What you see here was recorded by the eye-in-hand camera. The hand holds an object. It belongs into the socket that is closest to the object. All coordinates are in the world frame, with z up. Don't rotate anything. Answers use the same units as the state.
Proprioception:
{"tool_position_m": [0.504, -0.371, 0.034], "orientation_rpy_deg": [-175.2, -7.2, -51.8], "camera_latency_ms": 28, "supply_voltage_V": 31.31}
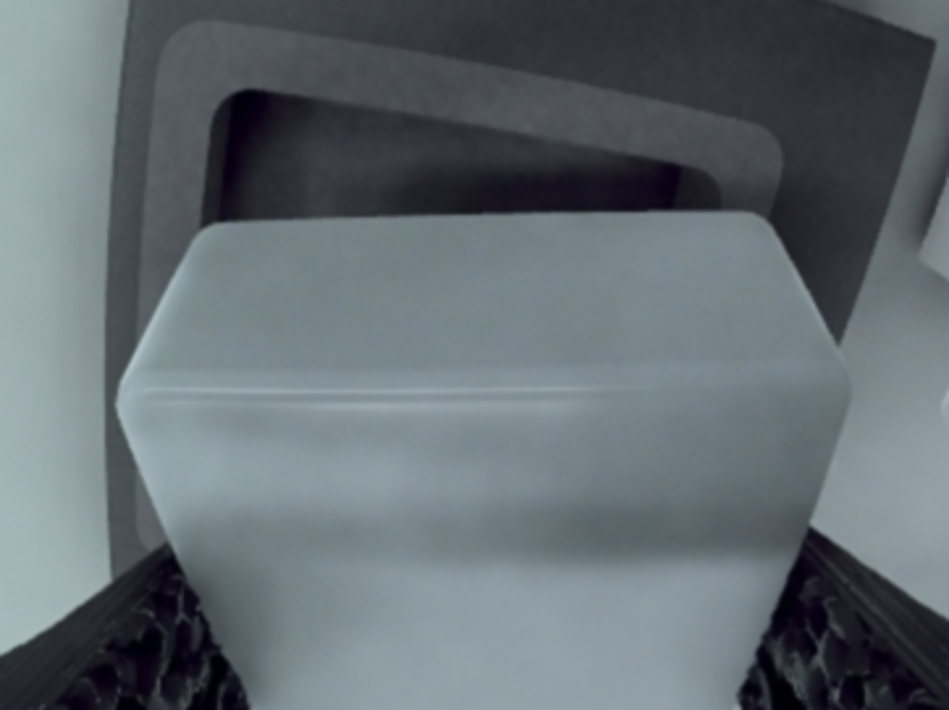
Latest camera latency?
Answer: 28 ms
